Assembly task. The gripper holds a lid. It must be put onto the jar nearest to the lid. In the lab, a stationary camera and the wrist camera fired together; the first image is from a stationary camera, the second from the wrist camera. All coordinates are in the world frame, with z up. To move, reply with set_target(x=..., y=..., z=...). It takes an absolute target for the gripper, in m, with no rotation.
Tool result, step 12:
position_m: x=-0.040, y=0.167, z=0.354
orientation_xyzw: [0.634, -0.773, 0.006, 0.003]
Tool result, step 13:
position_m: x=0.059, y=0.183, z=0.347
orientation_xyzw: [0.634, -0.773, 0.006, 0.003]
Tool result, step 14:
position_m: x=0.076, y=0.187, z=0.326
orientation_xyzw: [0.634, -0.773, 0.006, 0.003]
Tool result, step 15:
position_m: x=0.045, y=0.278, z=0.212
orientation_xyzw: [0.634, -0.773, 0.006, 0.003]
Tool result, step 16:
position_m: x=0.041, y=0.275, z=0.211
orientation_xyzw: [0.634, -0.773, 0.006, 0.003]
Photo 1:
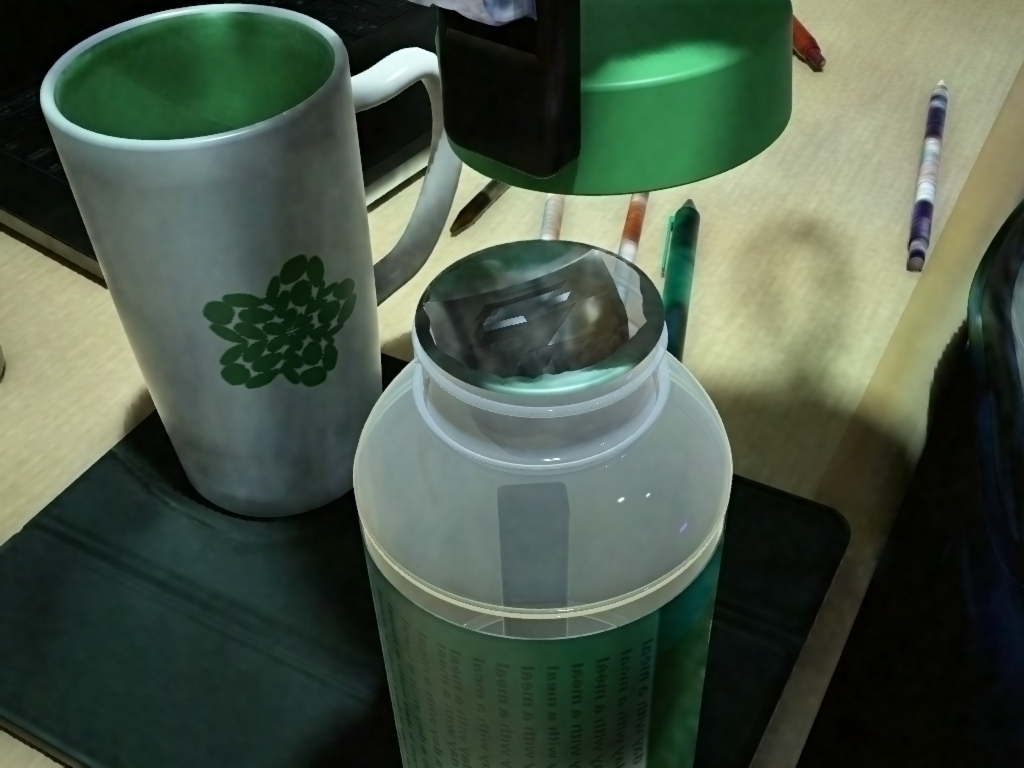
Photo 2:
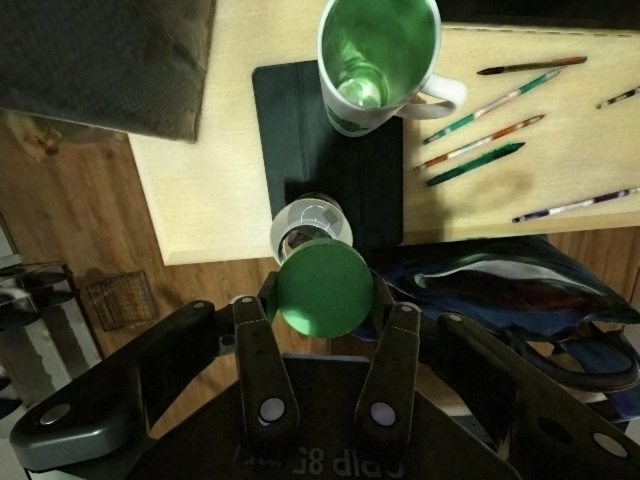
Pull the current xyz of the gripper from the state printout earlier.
x=0.041, y=0.275, z=0.211
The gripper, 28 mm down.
set_target(x=0.041, y=0.275, z=0.183)
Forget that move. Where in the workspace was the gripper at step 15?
x=0.045, y=0.278, z=0.212
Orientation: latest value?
[0.634, -0.773, 0.006, 0.003]
